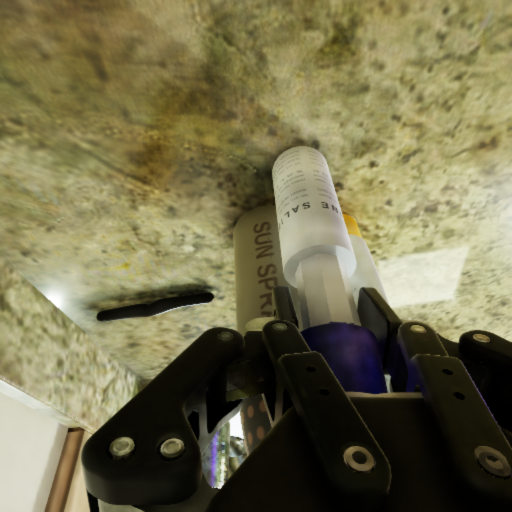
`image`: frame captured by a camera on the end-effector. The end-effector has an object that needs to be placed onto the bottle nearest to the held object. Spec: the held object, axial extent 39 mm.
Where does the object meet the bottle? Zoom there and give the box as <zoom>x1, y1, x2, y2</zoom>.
<zoom>250, 300, 390, 440</zoom>
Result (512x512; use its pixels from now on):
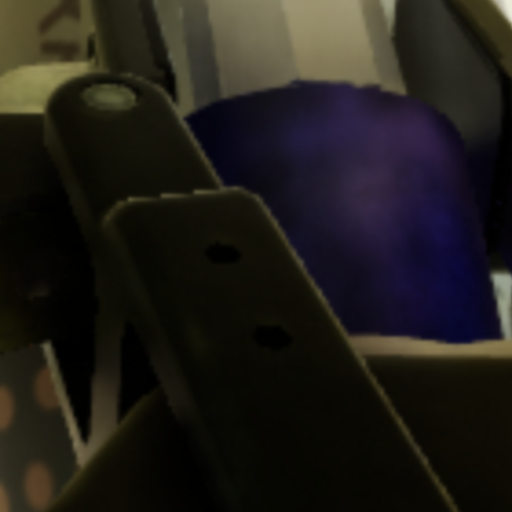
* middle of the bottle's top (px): (305, 133)
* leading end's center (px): (301, 163)
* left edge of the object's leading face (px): (145, 179)
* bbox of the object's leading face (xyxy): [143, 81, 462, 231]
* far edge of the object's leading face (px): (315, 230)
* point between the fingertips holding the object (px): (263, 16)
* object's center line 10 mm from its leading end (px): (312, 248)
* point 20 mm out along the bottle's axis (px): (341, 306)
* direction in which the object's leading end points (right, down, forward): [0.01, -0.75, 0.66]
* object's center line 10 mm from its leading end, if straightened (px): (318, 247)
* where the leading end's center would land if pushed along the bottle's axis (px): (296, 137)
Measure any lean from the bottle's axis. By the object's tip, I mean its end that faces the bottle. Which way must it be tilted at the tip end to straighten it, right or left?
left
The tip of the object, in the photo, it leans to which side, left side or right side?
right
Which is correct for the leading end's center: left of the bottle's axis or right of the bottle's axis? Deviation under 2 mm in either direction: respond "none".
none
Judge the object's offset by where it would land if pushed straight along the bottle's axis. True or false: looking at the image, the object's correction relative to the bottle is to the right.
True
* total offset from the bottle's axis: 1.2 mm
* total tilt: 3°
